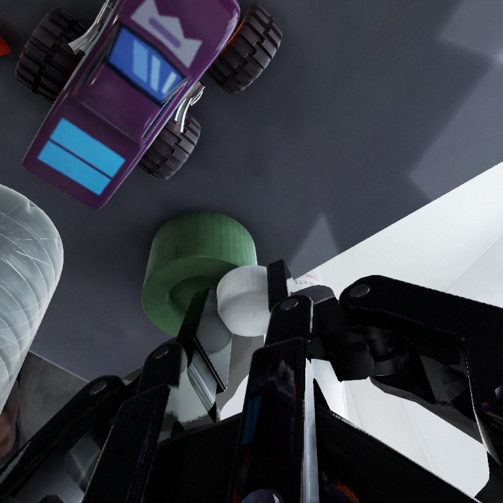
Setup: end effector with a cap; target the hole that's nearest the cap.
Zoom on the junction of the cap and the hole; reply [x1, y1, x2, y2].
[60, 110, 350, 400]
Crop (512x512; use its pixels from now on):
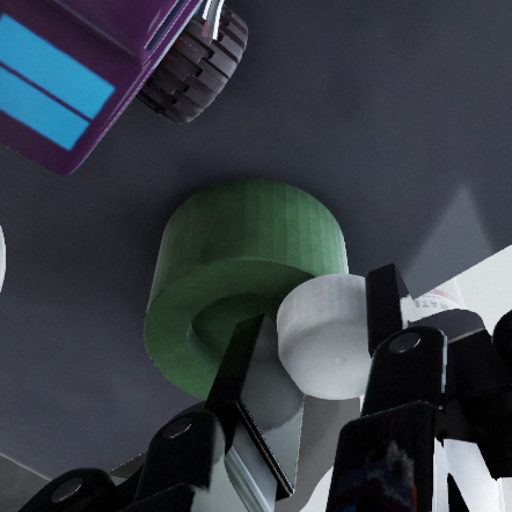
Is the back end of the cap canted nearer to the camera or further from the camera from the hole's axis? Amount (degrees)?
Nearer, 0.2°
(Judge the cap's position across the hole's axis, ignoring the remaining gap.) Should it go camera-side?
No.
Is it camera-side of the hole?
Yes.
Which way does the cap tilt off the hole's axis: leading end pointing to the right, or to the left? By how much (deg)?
Left, 0.1°
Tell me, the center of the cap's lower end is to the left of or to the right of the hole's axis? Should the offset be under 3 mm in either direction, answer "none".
Right
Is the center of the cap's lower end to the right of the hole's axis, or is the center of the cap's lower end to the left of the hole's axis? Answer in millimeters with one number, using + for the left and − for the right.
-19.8
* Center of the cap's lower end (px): (336, 319)
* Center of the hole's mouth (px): (251, 340)
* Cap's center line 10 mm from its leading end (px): (340, 351)
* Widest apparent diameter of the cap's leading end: 119 px
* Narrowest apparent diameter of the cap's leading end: 87 px
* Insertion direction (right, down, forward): [-0.07, -0.61, 0.79]
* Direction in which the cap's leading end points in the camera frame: [-0.08, -0.61, 0.79]
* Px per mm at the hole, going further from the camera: 3.0
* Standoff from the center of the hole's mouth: 2.0 mm
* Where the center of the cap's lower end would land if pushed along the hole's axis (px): (336, 314)
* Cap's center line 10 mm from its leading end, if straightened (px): (340, 351)
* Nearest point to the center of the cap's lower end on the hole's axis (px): (251, 346)
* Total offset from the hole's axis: 21.2 mm
